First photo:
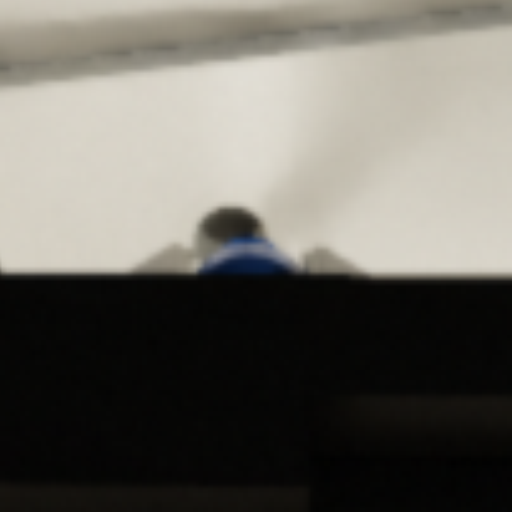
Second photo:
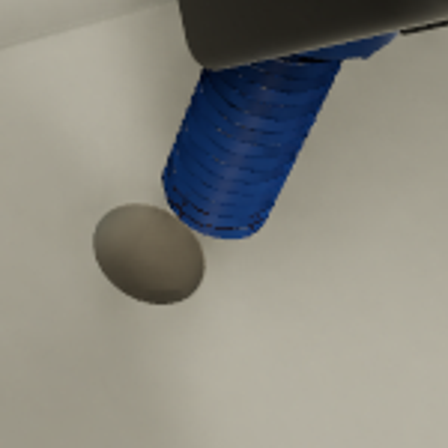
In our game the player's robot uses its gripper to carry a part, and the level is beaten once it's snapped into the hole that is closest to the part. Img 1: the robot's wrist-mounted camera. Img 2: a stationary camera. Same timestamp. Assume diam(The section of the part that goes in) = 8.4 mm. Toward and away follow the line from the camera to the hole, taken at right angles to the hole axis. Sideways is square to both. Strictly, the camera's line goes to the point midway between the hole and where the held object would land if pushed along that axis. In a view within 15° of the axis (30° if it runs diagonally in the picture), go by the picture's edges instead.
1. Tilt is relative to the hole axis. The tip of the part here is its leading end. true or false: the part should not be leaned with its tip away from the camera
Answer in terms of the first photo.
true
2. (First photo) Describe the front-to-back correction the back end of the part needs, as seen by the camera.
Leaning away from the camera
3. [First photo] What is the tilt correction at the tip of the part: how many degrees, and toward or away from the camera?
8° toward the camera
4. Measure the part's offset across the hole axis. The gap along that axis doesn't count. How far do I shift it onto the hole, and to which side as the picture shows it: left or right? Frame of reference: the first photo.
2.0 mm to the left
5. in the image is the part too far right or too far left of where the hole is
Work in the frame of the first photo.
too far right
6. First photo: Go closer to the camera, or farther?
Closer.
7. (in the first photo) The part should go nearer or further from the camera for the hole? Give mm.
Nearer, 0.8 mm.
